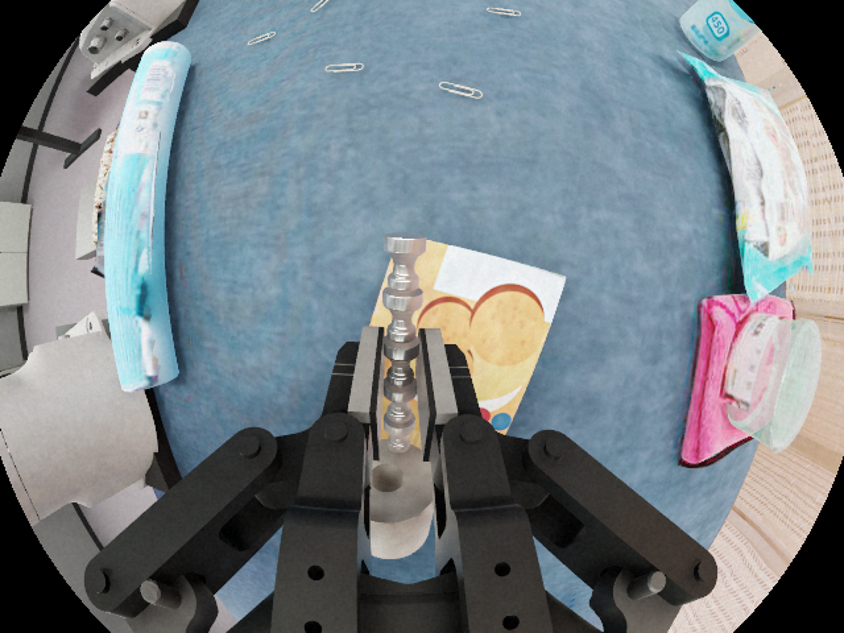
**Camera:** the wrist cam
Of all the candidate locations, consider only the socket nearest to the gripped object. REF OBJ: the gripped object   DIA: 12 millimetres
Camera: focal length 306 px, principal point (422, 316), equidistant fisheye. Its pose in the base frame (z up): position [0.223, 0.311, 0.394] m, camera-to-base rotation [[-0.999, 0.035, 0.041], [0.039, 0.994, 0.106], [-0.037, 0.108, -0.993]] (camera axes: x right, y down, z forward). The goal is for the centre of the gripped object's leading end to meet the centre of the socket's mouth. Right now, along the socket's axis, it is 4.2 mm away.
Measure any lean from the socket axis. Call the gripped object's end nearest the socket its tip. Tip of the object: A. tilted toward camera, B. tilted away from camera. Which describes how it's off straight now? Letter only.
A

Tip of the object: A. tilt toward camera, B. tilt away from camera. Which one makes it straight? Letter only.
B
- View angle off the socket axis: 31.4 degrees
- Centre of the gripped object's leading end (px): (398, 446)

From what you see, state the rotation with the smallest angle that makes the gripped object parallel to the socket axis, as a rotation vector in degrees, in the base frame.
[-5, 0, 0]

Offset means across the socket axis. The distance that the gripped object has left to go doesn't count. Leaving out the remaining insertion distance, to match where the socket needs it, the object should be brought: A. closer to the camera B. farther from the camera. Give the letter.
A

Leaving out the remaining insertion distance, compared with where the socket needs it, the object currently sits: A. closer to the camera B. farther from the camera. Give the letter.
B
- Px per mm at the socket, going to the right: 2.6

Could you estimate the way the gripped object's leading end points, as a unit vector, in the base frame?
[0.11, 0.95, -0.29]
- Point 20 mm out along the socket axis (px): (385, 447)
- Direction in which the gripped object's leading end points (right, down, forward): [-0.06, 0.92, 0.39]
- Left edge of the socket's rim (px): (369, 477)

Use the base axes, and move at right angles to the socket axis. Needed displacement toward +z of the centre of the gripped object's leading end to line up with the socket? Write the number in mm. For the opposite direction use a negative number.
12.1
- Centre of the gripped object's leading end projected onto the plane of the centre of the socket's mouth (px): (398, 452)

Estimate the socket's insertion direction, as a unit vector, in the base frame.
[0.11, 0.92, -0.37]
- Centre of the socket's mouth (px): (386, 477)
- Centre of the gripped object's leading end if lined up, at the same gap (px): (386, 471)
